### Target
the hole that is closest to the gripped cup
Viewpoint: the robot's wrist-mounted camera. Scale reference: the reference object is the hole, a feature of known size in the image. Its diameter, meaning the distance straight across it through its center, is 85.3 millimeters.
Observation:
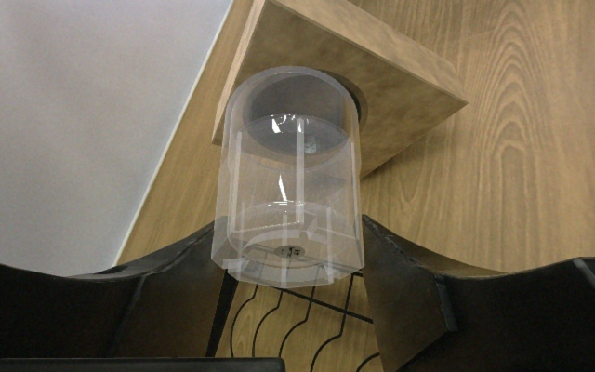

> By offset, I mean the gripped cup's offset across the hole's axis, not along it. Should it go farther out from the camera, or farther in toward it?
Farther out from the camera, 24.9 mm.
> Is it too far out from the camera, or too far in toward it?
Too far in toward the camera, 24.9 mm.
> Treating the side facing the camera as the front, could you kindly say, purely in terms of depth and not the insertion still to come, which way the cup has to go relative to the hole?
Toward the back
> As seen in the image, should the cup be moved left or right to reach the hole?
Right
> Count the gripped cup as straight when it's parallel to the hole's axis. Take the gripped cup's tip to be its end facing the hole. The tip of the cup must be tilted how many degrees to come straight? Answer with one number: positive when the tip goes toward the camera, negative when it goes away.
+11°
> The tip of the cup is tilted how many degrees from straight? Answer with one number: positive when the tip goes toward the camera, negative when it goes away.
-11°
